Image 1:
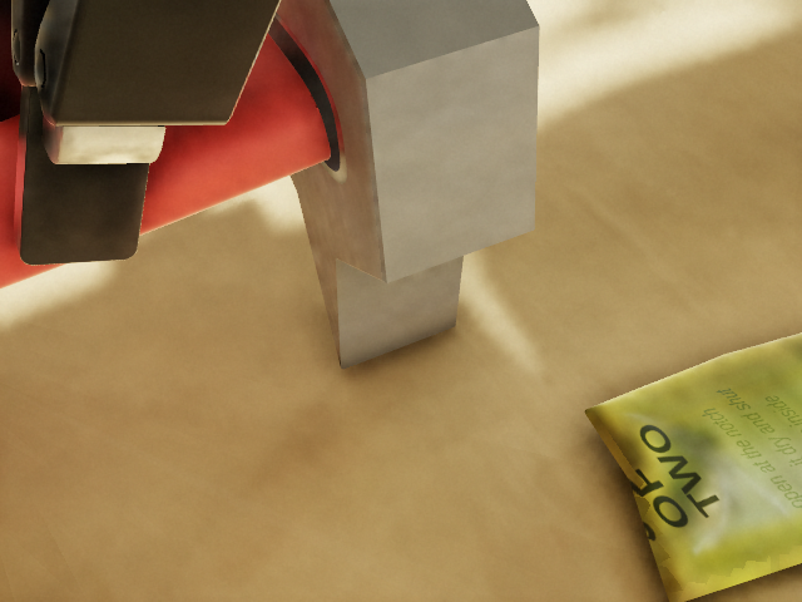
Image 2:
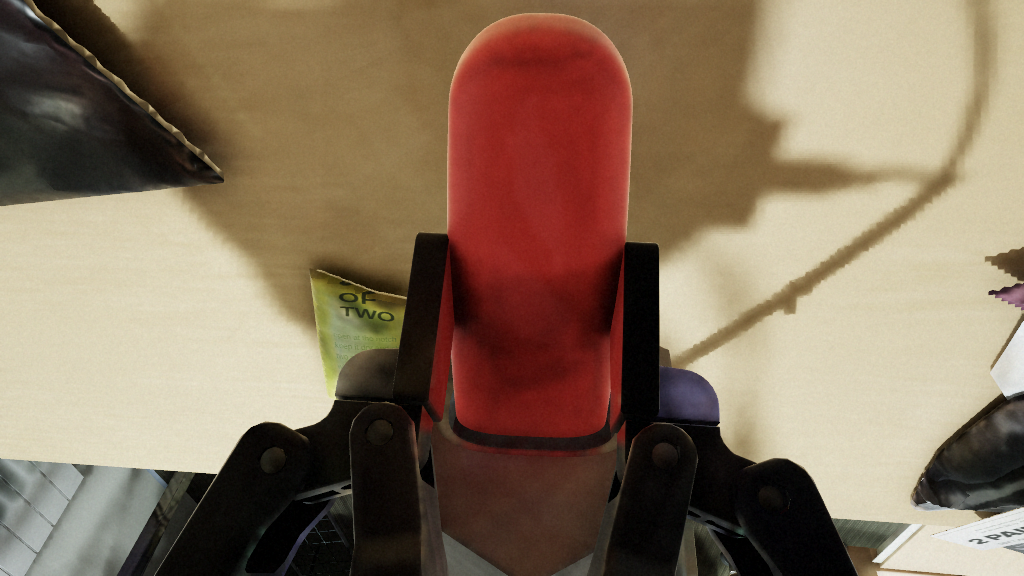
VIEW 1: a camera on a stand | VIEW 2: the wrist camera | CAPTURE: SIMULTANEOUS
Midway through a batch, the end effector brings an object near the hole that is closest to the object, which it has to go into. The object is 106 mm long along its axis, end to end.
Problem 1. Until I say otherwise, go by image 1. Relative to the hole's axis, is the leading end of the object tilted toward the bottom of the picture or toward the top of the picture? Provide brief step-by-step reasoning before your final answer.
Leading end at (292, 86)
50 mm back along its center line: (67, 177)
If it were straight, that would be at (59, 157)
The difference has a component of 22.1 px toward the bottom of the picture
At about 5.08 px/mm, that's 22.1 / 5.08 = 4.4 mm
Its rear end leans asin(4.4 / 50) = 5° that way, so its leading end points toward the top of the picture
Final answer: Up
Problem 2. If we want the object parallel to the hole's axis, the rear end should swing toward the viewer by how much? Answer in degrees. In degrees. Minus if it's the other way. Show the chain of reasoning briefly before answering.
If it were straight, the object would be seen about 77° from end-on
It's seen about 79° from end-on
Its rear end leans 79 - 77 = 2° away from the viewer, so its leading end points toward the viewer
Final answer: 2
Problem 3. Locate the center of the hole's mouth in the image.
(296, 85)
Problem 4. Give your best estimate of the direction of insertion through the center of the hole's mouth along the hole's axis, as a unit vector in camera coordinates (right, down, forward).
[0.91, -0.33, 0.26]
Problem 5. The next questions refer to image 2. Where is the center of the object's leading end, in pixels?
(531, 408)
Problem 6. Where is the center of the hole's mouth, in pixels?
(532, 409)
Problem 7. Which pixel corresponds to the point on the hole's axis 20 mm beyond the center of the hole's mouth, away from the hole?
(534, 367)
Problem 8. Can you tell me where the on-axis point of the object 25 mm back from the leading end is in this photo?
(532, 347)
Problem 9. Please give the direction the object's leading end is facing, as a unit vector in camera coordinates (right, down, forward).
[0.00, 0.76, 0.65]
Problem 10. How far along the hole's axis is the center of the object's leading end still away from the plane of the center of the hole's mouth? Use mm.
1.1 mm
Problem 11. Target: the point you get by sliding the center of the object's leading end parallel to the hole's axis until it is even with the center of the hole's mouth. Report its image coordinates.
(530, 410)
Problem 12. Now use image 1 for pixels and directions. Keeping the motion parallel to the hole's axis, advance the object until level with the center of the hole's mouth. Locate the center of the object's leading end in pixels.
(296, 85)
